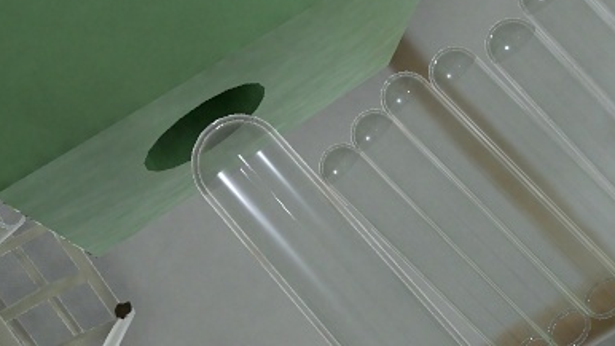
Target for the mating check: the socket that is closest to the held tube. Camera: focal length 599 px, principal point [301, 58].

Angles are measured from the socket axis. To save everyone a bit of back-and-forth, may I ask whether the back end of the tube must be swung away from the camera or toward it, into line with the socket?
Toward

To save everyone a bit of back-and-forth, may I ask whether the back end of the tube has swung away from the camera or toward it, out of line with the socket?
Away

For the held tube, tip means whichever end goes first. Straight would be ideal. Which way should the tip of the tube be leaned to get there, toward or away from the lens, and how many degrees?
Away from the lens, 7°

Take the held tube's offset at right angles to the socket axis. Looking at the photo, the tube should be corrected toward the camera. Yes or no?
No

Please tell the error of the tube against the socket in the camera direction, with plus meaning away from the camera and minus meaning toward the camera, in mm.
-2.5 mm

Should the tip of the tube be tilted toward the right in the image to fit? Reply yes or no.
yes
